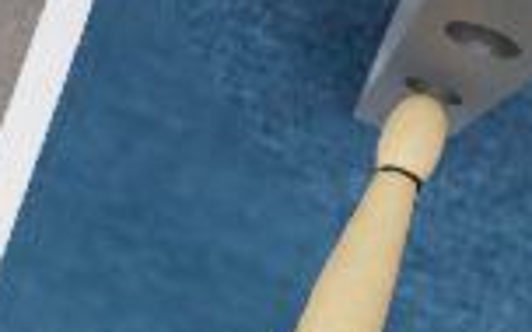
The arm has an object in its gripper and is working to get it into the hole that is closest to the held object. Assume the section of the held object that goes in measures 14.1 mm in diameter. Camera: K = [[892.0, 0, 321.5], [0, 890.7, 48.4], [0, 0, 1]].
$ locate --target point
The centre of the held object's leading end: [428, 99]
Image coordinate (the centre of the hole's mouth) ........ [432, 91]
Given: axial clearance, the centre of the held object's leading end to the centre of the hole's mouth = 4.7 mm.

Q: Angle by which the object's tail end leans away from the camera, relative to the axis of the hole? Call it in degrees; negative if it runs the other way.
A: -15
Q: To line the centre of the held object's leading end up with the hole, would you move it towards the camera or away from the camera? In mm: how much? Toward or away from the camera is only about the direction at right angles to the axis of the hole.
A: Unclear from this view: probably between 2.0 mm towards and 12.0 mm away. I'd look again from closer, or from another side.
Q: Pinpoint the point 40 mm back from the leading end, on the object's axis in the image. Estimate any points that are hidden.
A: [369, 253]
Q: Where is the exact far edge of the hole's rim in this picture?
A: [429, 99]
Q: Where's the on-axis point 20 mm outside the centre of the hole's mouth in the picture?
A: [403, 166]
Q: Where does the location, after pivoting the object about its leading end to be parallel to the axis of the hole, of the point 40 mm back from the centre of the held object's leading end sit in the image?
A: [364, 261]
